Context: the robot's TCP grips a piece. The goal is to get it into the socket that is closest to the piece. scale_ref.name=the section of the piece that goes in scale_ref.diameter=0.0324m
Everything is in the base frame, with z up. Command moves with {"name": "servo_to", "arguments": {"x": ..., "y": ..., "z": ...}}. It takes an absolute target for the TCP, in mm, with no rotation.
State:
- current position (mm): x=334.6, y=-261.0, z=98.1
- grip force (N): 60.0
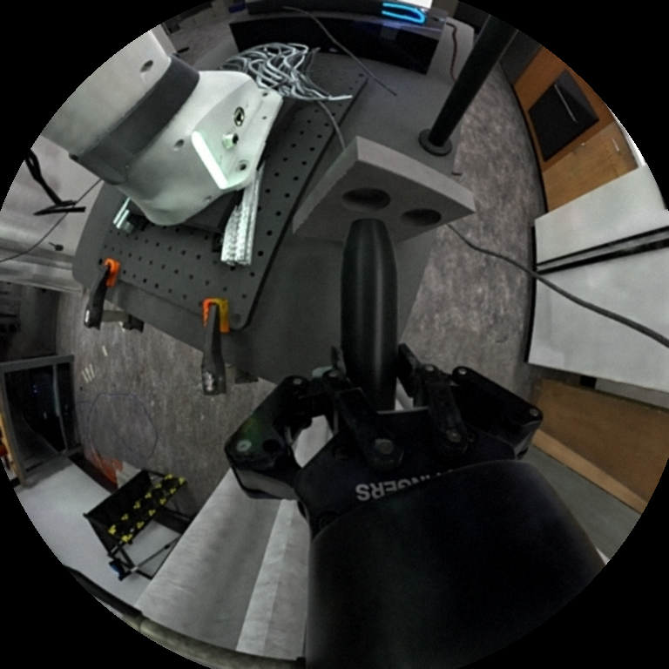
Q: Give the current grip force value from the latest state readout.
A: 60.0 N
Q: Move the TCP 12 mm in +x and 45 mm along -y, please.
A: {"name": "servo_to", "arguments": {"x": 346.6, "y": -306.0, "z": 98.1}}
